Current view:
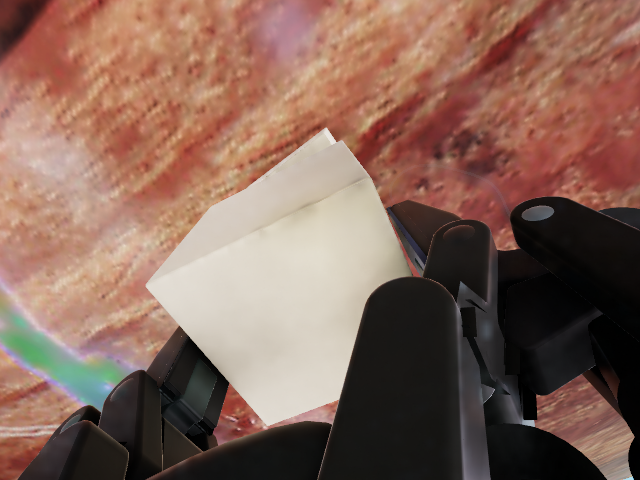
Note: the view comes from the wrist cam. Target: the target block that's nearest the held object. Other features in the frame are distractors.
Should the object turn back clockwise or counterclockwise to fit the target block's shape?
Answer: counterclockwise
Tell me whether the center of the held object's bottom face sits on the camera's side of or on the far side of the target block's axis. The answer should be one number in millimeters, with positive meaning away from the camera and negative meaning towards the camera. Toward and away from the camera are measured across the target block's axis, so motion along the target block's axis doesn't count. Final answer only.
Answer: 0.0
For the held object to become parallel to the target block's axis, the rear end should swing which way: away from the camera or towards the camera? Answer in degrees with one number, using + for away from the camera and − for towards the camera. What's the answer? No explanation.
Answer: -3
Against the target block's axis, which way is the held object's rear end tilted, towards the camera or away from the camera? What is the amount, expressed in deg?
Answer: Away, 3°
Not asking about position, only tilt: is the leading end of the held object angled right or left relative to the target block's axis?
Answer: Left
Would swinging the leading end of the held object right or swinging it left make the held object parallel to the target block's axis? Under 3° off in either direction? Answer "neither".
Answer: Right
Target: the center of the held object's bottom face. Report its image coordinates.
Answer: (307, 235)
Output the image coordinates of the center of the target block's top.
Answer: (309, 228)
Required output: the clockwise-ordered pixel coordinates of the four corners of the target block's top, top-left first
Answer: (216, 213), (324, 131), (400, 243), (298, 307)
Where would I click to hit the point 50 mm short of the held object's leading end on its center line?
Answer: (307, 304)
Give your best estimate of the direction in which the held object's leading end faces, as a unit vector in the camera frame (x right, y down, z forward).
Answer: [-0.03, -0.42, 0.91]
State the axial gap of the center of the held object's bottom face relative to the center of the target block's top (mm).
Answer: 8.4 mm
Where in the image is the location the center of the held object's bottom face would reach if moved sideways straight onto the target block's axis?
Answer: (308, 235)
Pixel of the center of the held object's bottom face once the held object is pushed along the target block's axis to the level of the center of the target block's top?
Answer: (309, 228)
